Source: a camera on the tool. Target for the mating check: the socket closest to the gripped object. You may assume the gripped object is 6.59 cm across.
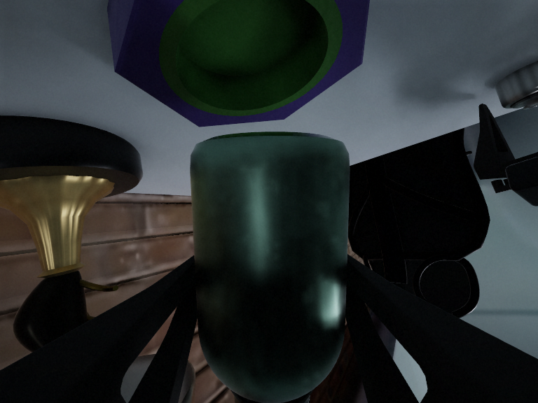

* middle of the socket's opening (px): [254, 68]
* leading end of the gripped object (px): [269, 142]
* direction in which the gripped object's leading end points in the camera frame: [-0.01, -0.99, -0.12]
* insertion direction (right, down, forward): [-0.20, -0.97, 0.15]
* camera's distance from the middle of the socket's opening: 12.5 cm
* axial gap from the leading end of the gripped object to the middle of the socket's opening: 38.5 mm
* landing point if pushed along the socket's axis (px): [252, 63]

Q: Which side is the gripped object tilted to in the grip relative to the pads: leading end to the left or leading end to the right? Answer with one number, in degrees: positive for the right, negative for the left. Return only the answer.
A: -0.1

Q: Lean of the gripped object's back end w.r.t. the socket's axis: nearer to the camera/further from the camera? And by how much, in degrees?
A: further, 14.9 degrees

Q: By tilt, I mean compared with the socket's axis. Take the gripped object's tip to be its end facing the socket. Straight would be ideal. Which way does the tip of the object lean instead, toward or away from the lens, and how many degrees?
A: Toward the lens, 14.9°

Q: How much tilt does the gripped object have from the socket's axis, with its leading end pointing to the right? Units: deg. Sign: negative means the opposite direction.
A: 12.2

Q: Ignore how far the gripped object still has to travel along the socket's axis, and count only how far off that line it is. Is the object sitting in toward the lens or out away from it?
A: in
